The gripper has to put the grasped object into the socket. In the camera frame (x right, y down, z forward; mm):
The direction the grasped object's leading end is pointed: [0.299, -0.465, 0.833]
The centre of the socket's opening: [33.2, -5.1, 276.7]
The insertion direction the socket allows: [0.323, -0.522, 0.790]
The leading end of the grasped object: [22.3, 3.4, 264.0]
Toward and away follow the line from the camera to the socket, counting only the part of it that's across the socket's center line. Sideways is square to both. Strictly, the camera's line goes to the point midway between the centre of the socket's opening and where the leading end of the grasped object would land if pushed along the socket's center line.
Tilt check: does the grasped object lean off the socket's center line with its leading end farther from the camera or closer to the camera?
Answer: farther
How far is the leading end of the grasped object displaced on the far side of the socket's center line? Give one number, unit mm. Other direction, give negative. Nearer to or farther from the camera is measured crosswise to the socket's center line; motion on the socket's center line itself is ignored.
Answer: 2
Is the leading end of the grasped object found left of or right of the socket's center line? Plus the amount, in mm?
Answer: 5 mm left
